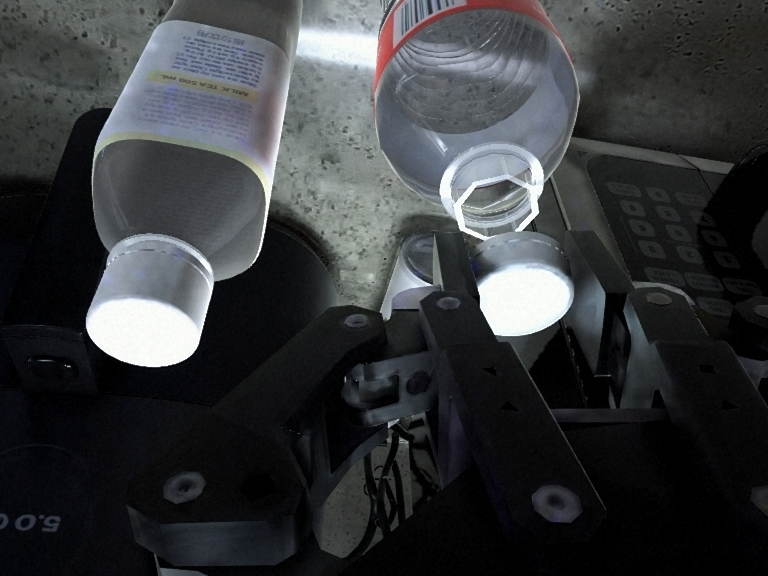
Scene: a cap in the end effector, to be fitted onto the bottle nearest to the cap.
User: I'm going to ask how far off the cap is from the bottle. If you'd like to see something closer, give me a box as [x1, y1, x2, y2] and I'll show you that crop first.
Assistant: [360, 80, 600, 320]
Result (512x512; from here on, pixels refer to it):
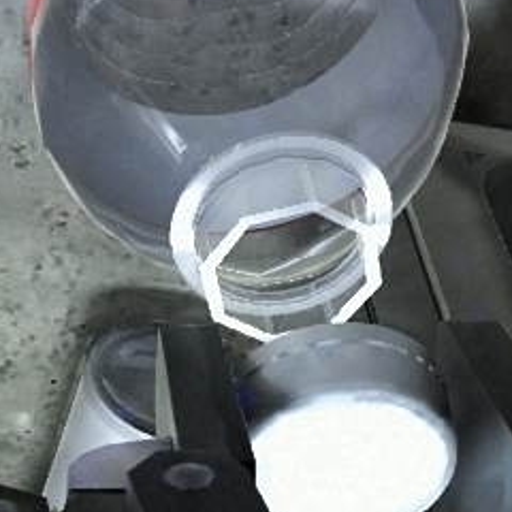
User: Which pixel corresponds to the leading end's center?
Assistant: x=326, y=407
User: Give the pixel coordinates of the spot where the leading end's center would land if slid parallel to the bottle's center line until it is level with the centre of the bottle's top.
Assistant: x=306, y=325
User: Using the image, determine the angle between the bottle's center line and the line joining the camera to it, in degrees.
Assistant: 40
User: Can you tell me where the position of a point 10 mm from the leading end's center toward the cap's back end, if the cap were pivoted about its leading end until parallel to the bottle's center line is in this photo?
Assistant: x=340, y=466
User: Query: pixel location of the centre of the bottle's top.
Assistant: x=292, y=276
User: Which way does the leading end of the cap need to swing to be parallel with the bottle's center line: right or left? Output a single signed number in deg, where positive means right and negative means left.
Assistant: -1
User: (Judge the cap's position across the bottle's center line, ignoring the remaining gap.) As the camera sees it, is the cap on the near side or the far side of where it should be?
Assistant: the far side
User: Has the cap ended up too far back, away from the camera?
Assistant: Yes
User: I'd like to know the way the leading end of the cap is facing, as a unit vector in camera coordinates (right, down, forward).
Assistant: [-0.01, -0.72, 0.70]
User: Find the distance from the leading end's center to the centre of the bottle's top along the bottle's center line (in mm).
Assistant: 15.3
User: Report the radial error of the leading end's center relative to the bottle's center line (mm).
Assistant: 8.7
